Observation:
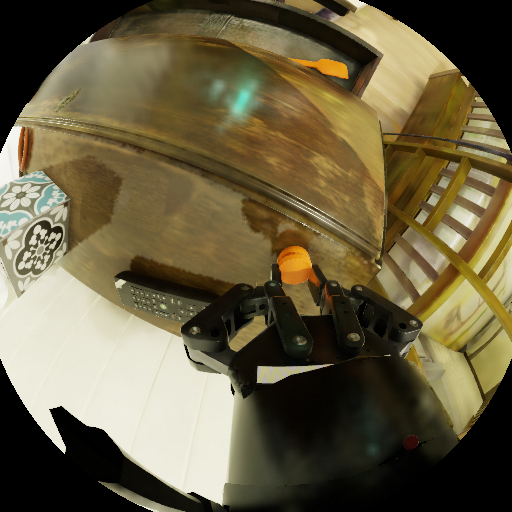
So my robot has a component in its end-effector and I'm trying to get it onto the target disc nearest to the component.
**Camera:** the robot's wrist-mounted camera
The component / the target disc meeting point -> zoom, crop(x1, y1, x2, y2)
crop(240, 210, 340, 310)
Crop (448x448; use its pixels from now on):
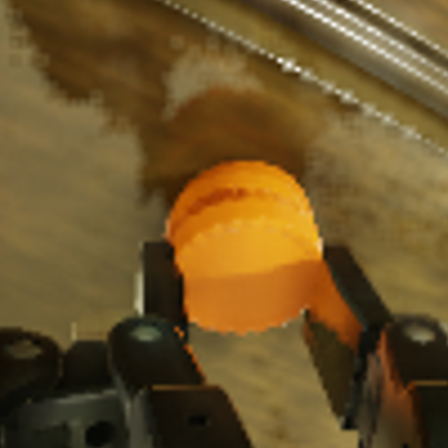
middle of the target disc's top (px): (240, 251)
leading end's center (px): (243, 257)
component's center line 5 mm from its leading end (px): (246, 274)
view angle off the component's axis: 44°
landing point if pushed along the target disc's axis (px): (240, 236)

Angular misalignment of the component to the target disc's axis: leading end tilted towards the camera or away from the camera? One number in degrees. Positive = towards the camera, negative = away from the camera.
8

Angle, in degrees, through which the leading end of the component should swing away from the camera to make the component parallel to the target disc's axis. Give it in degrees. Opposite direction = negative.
8

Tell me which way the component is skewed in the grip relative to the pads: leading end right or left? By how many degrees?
Hard to tell from this view: probably between 14° left and 18° right. I'd look again from closer, or from another side.

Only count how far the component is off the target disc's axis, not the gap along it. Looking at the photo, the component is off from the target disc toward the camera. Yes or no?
Yes

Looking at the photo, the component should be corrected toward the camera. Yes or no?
No
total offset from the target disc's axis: 4 mm
